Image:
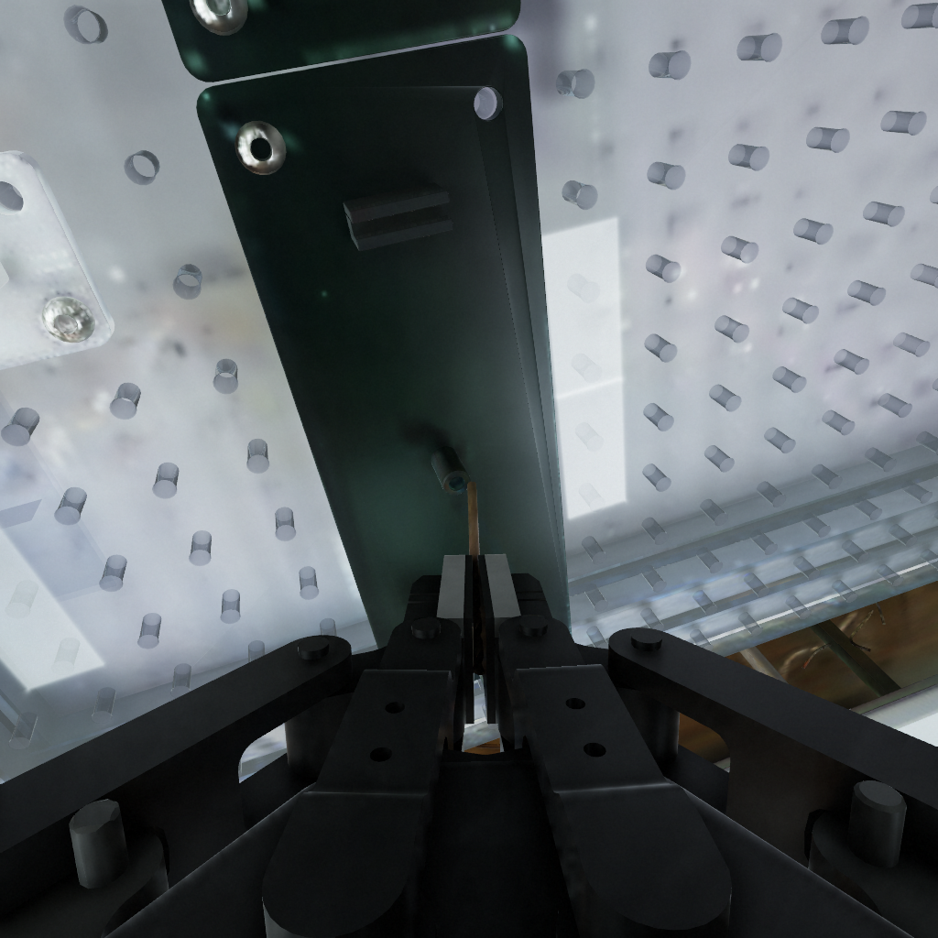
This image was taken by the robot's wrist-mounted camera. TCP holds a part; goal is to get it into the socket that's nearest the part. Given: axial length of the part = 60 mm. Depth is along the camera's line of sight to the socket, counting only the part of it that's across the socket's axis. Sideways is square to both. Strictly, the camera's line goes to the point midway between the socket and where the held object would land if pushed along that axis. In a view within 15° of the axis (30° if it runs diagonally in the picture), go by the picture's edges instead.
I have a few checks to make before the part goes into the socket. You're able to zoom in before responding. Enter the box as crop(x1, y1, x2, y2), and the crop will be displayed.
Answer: crop(440, 450, 540, 550)
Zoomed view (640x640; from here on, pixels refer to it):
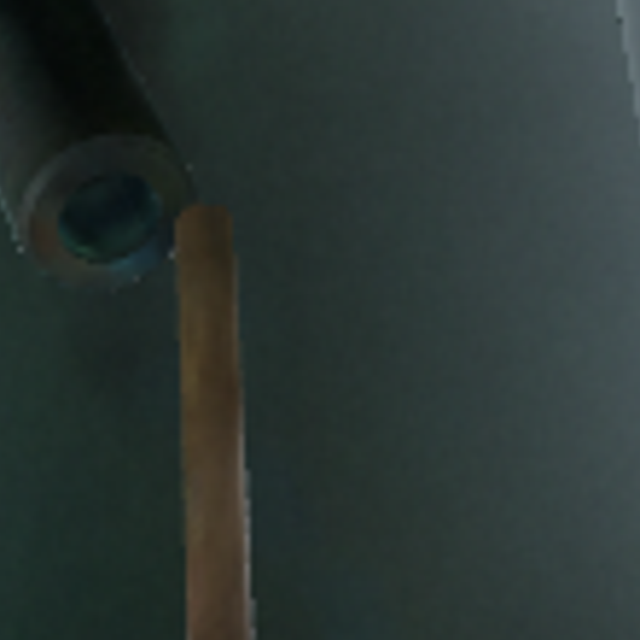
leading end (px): (205, 221)
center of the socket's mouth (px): (109, 218)
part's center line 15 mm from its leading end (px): (213, 461)
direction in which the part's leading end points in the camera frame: [-0.02, -0.62, 0.78]
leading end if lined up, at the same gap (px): (113, 227)
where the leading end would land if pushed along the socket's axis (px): (200, 212)

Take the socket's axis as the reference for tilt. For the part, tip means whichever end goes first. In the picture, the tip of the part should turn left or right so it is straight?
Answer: left

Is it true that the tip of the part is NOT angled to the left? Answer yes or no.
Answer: yes

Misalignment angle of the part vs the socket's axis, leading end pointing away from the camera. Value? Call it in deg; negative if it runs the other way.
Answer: 0

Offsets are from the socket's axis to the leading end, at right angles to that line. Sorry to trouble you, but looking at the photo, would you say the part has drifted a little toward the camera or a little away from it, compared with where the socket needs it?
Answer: away

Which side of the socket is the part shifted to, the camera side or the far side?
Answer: The far side, 2.0 mm.
